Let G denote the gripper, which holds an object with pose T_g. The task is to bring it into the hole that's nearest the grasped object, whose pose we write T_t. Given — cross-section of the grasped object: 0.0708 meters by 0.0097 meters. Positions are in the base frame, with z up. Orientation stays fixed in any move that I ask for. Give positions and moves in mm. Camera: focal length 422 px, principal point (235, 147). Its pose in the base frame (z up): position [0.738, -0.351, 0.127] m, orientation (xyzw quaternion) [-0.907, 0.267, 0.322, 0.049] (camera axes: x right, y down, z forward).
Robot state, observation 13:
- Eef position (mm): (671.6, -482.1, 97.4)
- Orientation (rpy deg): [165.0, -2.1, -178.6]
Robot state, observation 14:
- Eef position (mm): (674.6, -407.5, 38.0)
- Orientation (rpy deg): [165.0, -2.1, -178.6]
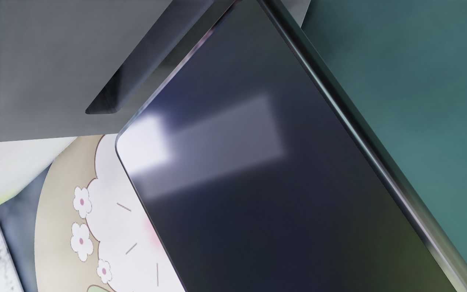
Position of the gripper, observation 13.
(671.6, -482.1, 97.4)

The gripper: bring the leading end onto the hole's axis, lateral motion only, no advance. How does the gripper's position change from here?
(-4.3, 0.0, -1.5)
